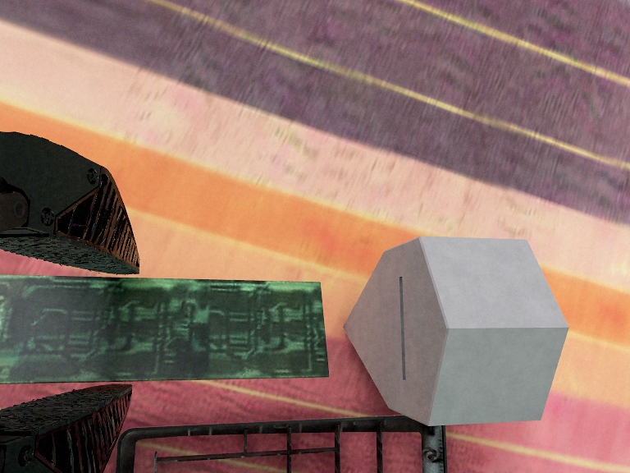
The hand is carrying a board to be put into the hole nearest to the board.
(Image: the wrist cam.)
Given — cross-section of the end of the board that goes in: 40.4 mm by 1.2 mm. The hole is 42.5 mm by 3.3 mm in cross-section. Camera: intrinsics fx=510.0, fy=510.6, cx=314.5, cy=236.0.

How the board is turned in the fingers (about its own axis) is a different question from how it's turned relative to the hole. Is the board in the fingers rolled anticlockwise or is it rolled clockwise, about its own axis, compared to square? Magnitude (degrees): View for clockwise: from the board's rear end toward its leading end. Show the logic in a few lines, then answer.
Across its leading end, its midline runs from [320, 282] to [329, 377]
Square in the fingers, that would run from [324, 277] to [324, 378]
So it's rolled about 21° anticlockwise
Answer: anticlockwise, 21°
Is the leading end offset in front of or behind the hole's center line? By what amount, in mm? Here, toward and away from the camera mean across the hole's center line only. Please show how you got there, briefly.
Leading end at [324, 327], hole at [402, 327]
Gap along the axis ≈ 32.6 mm
Pushed straight in, it lands at [400, 326]
Its miss has a component of 2.2 px away from the viewer
Scale that way ≈ 0.9 px/mm
Offset = 2.2 / 0.9 = 2.4 mm
Answer: behind, 2.4 mm
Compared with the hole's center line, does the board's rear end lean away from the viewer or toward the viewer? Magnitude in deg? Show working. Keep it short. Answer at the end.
If it were straight, the board would be seen about 77° from end-on
It's seen about 76° from end-on
Its rear end leans 77 - 76 = 1° toward the viewer, so its leading end points away from the viewer
Answer: toward, 1°
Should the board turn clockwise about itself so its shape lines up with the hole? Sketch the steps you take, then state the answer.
Across its leading end, its midline runs from [320, 282] to [329, 377]
Matched to the hole, that would run from [324, 277] to [324, 378]
So it's rolled about 21° anticlockwise
Answer: yes
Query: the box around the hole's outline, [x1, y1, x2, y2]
[399, 276, 405, 381]
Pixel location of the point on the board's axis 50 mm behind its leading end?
[198, 327]
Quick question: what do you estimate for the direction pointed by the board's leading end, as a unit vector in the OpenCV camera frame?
[0.97, 0.04, 0.23]
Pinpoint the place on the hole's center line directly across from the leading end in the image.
[326, 328]
